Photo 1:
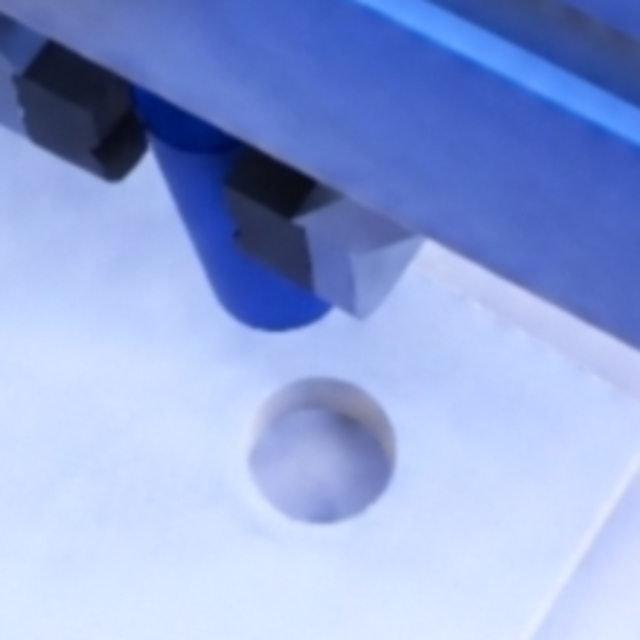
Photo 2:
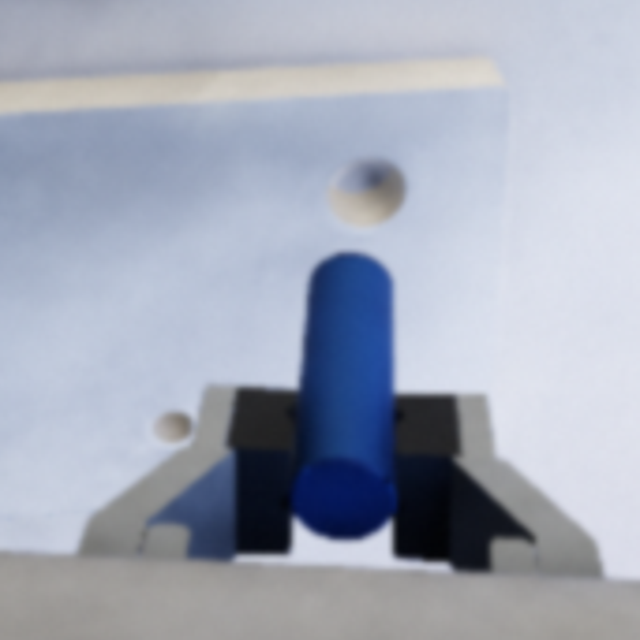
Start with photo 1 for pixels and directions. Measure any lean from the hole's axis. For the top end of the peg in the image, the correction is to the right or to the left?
right

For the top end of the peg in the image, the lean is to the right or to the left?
left

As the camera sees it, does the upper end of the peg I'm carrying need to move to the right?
Yes

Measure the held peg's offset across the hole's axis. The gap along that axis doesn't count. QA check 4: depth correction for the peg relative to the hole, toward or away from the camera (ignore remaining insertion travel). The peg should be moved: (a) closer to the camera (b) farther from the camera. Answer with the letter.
a

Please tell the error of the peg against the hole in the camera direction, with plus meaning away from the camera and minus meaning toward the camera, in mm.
+9.9 mm

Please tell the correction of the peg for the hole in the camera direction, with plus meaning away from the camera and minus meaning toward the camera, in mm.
-9.9 mm

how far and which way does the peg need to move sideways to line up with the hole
5.1 mm right

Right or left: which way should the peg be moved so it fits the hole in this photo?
right

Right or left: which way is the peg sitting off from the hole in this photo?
left

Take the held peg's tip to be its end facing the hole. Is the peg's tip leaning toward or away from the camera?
It's leaning toward the camera.
